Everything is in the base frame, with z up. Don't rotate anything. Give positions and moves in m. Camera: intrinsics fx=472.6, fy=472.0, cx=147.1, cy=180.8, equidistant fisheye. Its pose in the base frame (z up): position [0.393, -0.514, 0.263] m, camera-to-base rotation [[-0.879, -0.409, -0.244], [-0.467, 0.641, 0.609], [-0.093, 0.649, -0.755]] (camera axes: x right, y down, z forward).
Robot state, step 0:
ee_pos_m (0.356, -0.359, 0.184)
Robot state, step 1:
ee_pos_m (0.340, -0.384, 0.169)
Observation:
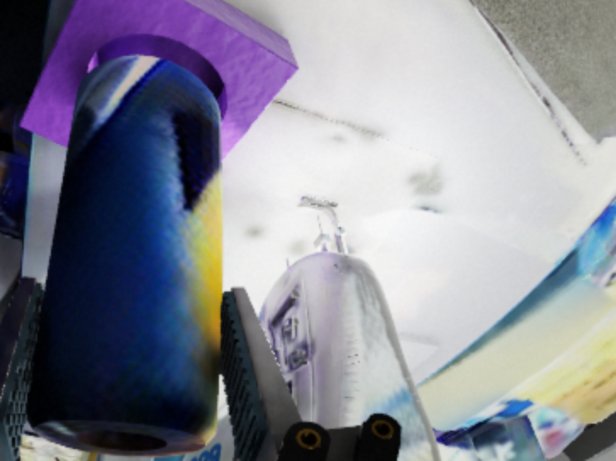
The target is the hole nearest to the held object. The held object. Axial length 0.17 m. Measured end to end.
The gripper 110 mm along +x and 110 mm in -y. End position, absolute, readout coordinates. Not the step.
(0.450, -0.494, 0.169)
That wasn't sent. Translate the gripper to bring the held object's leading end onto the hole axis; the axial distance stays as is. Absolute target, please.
(0.339, -0.389, 0.169)
